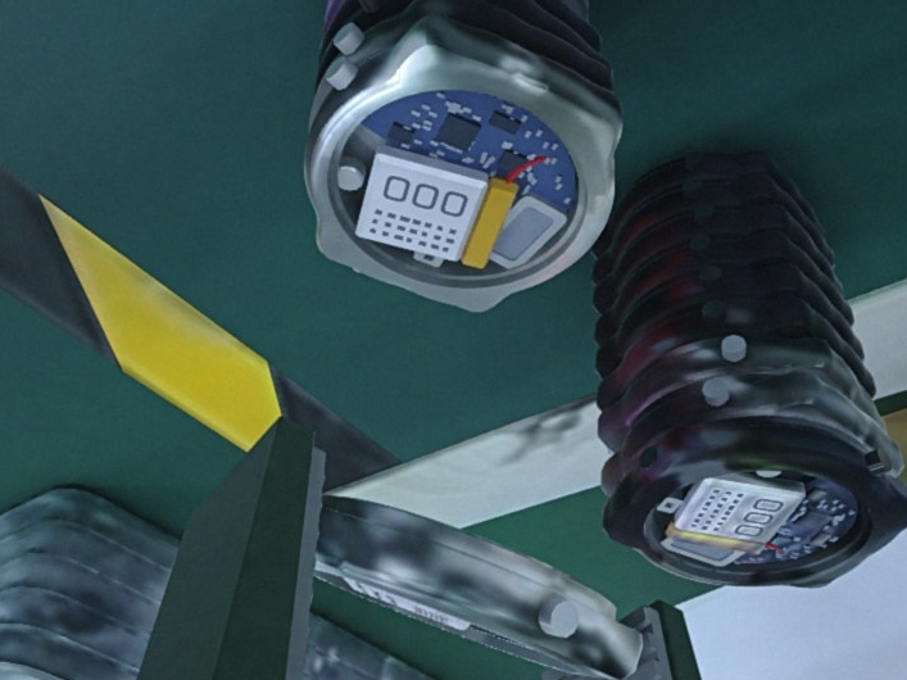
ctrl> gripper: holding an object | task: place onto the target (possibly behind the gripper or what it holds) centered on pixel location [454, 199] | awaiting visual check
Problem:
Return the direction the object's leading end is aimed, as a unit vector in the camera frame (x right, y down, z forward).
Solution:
[0.34, -0.89, 0.30]
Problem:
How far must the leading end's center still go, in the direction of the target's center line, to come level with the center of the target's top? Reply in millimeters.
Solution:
44 mm
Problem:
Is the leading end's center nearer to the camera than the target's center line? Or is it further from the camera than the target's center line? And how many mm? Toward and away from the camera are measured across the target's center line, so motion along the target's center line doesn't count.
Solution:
23 mm further
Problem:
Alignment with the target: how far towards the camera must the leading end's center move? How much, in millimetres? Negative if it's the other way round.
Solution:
23
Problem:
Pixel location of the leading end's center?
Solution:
(464, 552)
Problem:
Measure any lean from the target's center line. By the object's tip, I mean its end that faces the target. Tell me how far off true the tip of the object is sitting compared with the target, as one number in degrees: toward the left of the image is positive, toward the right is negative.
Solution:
-13°
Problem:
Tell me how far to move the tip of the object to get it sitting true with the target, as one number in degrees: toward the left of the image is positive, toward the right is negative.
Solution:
13°
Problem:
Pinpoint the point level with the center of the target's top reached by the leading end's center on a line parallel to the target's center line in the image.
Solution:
(488, 310)
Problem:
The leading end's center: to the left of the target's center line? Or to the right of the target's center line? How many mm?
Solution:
7 mm right
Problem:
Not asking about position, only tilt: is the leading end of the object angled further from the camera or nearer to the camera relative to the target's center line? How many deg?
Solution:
21° nearer
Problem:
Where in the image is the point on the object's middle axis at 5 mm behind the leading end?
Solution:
(451, 587)
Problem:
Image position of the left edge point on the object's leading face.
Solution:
(316, 496)
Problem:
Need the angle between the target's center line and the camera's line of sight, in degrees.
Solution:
42
